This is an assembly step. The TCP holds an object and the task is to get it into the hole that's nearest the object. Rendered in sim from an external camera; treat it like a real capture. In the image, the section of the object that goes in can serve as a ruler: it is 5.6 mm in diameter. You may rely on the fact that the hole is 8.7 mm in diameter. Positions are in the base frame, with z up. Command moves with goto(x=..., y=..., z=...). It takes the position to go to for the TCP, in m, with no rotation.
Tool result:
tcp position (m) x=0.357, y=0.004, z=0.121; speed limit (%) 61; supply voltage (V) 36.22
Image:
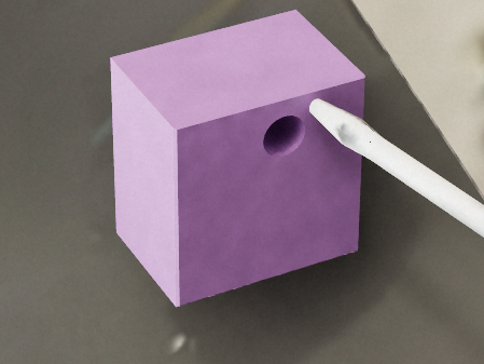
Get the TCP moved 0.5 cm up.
goto(x=0.357, y=0.004, z=0.126)
